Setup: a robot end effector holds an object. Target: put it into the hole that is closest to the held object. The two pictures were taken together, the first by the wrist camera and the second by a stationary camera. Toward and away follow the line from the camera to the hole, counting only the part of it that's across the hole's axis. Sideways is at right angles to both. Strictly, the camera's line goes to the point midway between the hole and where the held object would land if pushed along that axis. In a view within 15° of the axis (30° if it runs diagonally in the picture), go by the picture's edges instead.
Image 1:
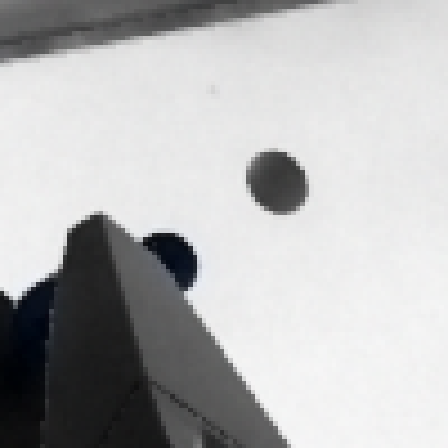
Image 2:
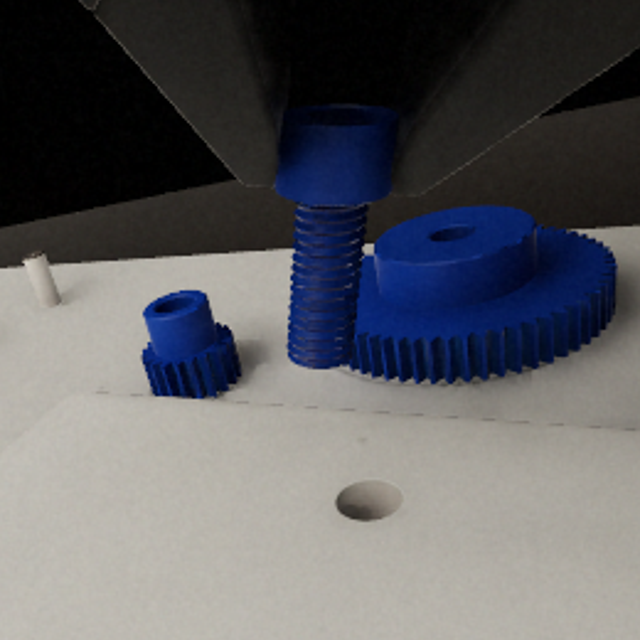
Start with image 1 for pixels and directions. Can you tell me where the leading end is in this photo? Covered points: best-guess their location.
(167, 263)
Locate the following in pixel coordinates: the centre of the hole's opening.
(276, 182)
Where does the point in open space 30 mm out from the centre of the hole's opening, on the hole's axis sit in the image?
(155, 272)
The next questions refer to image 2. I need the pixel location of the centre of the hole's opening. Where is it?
(368, 499)
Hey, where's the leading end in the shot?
(318, 354)
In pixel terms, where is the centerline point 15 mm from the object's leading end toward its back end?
(328, 237)
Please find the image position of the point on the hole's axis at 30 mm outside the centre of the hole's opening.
(335, 305)
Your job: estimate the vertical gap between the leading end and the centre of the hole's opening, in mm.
23.9
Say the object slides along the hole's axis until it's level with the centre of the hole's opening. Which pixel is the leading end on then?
(346, 501)
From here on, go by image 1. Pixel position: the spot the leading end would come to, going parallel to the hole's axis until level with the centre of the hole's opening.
(261, 193)
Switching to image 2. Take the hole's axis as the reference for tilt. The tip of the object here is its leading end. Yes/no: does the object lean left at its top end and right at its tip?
no
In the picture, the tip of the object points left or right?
left
